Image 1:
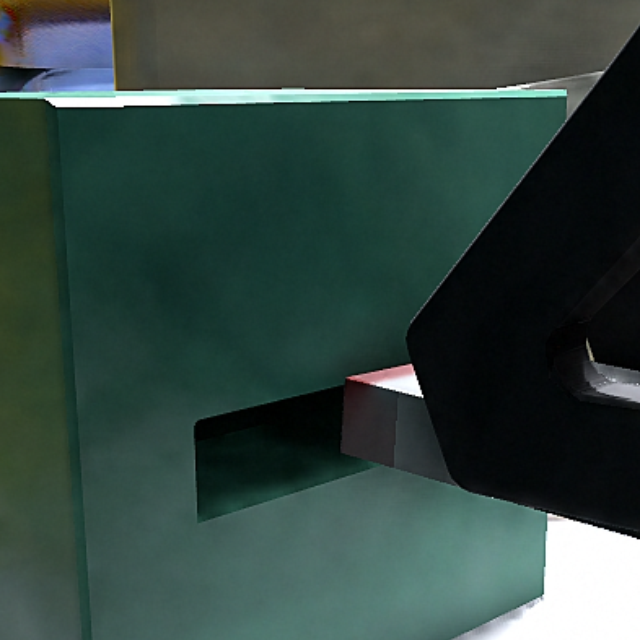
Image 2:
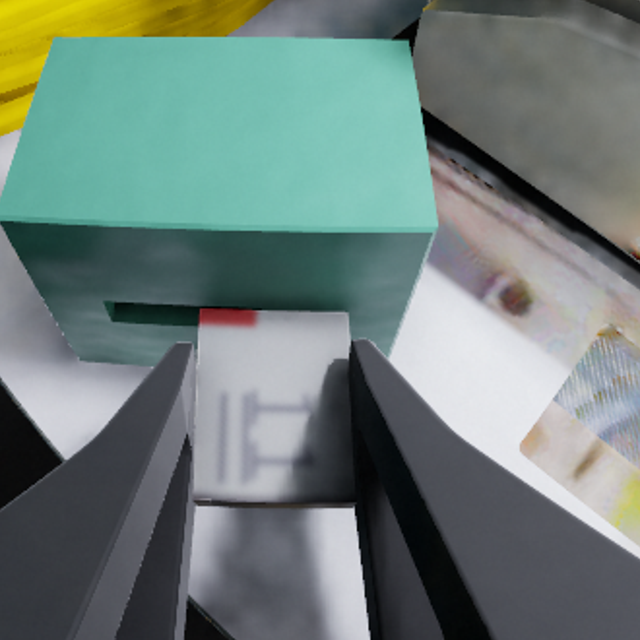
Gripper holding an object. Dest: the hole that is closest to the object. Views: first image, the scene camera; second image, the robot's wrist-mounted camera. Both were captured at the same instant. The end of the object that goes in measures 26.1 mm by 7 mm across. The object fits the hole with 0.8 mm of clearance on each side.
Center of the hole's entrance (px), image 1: (312, 440)
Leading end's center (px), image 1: (428, 394)
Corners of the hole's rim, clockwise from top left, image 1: (193, 421), (411, 368), (410, 456), (197, 523)
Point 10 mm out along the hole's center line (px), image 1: (399, 460)
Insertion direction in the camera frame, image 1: [-0.75, -0.21, 0.63]
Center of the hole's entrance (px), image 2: (183, 316)
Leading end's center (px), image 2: (273, 317)
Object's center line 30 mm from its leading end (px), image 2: (269, 488)
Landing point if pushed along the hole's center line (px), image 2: (273, 315)
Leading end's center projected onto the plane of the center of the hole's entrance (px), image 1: (424, 393)
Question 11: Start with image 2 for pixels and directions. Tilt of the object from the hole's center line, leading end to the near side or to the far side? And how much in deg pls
Near side, 3 degrees
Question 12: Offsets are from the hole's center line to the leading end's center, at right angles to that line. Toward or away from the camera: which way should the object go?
Away from the camera
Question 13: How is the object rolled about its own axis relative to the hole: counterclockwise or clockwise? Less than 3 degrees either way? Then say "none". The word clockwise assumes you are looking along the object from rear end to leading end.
none
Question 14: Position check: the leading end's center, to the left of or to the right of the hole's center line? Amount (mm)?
Right, 15.7 mm
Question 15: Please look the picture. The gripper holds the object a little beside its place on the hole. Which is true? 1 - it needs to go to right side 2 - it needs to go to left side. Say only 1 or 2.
2
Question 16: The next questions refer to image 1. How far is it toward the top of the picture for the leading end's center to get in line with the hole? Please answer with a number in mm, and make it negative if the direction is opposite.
-6.3
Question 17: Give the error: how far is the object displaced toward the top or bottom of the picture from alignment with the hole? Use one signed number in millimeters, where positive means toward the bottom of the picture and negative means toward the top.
-6.3 mm
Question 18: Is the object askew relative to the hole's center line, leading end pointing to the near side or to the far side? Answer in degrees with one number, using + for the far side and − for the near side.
-1
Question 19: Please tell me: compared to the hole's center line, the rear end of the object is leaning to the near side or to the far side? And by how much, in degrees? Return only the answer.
Far side, 1 degree
